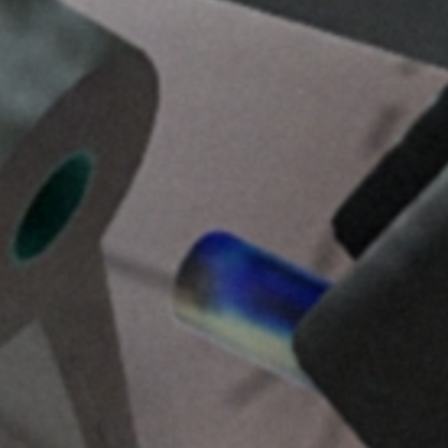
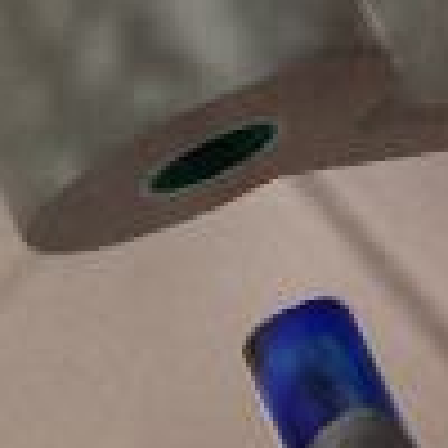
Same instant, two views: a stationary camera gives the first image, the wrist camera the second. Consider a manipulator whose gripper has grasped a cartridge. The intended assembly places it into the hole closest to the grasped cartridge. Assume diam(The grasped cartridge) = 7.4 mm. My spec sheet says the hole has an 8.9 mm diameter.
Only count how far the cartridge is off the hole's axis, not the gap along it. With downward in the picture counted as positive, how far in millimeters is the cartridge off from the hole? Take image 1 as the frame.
-1 mm
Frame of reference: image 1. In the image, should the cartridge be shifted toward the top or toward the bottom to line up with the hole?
Toward the bottom
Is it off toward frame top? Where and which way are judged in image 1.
Yes
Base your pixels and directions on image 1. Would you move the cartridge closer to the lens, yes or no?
No
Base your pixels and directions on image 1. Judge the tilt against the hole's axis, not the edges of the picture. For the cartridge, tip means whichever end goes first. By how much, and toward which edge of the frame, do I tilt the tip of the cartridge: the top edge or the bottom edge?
6° toward the top edge
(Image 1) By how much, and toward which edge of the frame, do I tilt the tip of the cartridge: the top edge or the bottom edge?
6° toward the top edge
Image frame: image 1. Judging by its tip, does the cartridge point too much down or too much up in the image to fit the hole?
down
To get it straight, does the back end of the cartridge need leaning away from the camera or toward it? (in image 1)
Away from the camera
